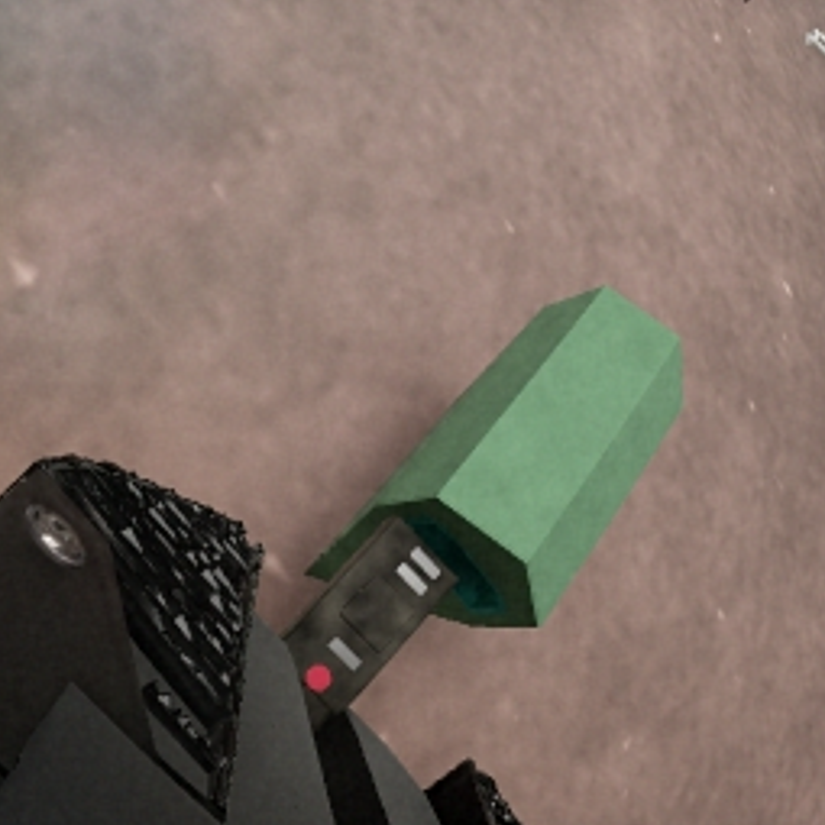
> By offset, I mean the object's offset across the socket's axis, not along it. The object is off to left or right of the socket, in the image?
Left
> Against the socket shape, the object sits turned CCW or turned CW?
CCW
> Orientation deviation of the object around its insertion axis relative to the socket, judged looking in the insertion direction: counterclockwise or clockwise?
counterclockwise
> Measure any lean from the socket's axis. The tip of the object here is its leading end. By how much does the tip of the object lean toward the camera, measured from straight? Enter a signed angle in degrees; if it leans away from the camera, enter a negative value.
7°
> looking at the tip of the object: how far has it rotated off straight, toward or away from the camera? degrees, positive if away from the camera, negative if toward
-7°
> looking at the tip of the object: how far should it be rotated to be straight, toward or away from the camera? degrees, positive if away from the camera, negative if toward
+7°
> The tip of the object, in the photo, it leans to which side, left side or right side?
right
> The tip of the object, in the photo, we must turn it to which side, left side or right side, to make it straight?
left
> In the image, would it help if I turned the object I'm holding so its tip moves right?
No
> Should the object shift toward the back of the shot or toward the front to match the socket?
Toward the back
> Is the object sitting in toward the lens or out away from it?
in
